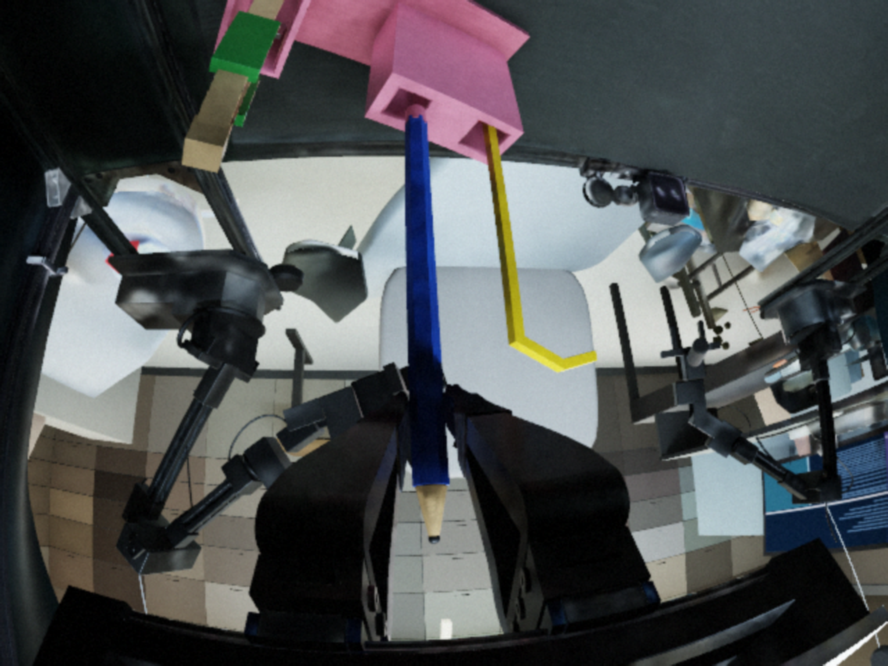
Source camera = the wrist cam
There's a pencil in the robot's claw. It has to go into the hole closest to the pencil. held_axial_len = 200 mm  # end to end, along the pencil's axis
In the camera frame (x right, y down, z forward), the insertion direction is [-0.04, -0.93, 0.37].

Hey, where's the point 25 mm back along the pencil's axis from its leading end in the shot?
(416, 139)
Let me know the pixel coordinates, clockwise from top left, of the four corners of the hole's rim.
(398, 87), (431, 101), (413, 125), (381, 112)
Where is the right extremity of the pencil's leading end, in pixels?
(425, 111)
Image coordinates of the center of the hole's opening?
(406, 106)
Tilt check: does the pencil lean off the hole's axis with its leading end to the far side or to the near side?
Far side
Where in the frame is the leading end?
(415, 111)
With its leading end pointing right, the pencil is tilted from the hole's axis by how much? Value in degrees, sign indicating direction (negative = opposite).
-1
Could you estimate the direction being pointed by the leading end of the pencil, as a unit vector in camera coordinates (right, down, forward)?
[-0.06, -0.89, 0.45]
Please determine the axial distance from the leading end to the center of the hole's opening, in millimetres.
4.6 mm
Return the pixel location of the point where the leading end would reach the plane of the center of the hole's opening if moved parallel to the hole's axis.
(415, 106)
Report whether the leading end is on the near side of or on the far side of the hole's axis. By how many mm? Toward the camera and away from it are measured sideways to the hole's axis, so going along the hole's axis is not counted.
Near side, 0.4 mm
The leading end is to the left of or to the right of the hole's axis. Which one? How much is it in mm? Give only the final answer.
Right, 5.0 mm
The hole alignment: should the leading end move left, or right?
Left
